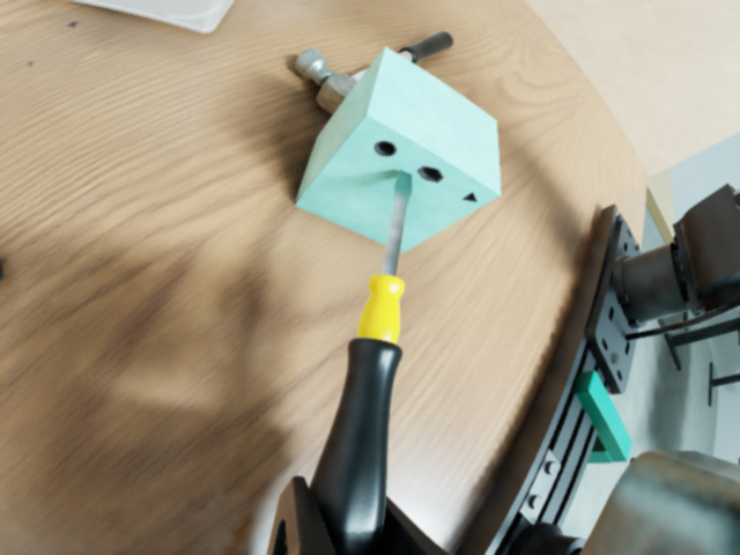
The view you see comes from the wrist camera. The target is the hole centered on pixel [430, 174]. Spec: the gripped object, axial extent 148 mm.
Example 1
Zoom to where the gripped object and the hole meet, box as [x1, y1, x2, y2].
[340, 130, 470, 260]
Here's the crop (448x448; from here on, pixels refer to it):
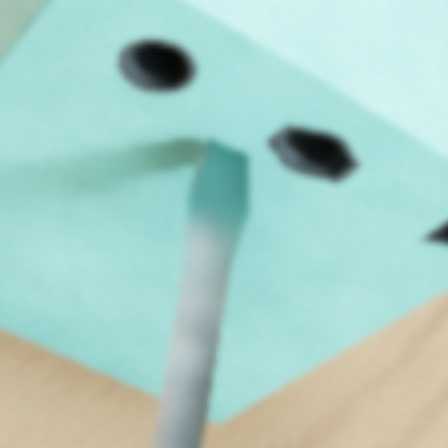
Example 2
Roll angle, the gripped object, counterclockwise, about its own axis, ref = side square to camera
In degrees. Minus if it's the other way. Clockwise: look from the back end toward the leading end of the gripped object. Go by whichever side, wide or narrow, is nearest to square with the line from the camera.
-23.1
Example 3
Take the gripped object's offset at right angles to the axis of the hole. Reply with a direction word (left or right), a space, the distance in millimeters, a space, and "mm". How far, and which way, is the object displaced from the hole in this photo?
left 9.9 mm
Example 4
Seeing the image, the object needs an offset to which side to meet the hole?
The right
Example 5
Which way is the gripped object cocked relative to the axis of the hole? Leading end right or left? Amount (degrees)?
1.3° right
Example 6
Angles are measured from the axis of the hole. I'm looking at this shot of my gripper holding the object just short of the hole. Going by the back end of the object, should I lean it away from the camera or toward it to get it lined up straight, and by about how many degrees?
Toward the camera, 4.2°
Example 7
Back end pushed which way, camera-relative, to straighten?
Toward the camera.
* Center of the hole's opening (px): (314, 153)
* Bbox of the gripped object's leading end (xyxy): [204, 136, 251, 159]
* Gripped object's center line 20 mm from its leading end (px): (202, 294)
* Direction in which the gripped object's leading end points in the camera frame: [0.18, -0.92, 0.35]
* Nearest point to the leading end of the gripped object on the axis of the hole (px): (313, 161)
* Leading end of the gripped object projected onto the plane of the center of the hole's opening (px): (228, 140)
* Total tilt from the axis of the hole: 4.4°
